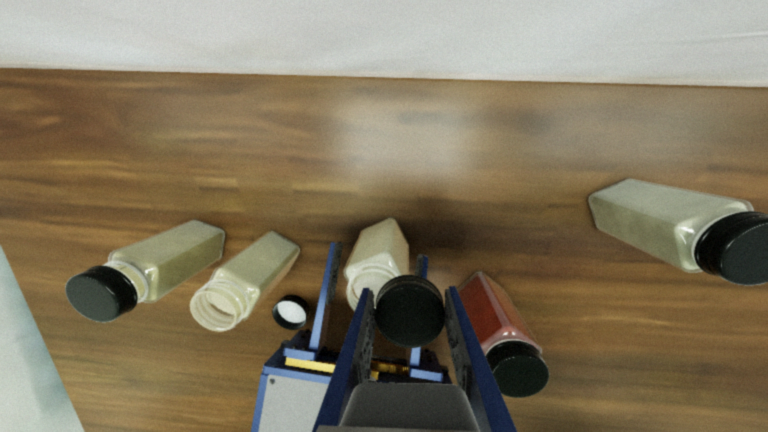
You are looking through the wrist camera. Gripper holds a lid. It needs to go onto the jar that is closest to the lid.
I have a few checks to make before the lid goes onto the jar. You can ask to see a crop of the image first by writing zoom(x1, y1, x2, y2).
zoom(320, 160, 550, 390)
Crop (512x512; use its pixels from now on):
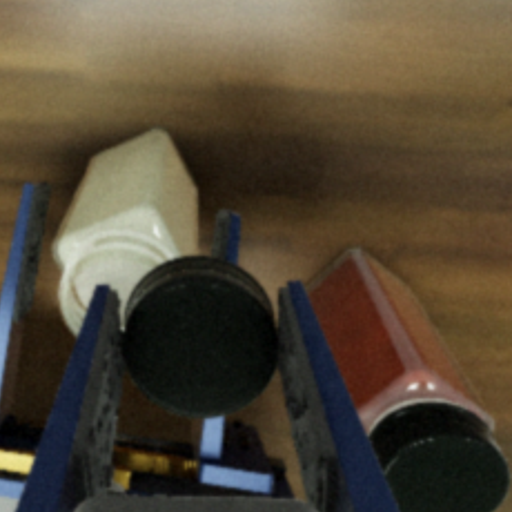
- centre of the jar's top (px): (117, 308)
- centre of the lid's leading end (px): (198, 324)
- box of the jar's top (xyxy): [59, 255, 177, 357]
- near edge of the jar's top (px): (121, 255)
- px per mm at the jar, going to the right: 3.3
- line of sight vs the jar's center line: 37°
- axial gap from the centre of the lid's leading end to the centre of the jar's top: 10 mm

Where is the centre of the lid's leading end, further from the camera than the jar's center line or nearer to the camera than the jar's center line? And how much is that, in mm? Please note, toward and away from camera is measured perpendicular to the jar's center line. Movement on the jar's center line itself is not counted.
5 mm nearer

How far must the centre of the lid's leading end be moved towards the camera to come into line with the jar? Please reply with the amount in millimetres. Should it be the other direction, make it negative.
-5

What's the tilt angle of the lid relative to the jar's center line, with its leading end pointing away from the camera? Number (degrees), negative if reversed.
7

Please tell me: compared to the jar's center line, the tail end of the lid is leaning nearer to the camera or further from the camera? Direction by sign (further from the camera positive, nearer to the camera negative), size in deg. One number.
-7

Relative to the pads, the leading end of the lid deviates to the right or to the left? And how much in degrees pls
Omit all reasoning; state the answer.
1° left
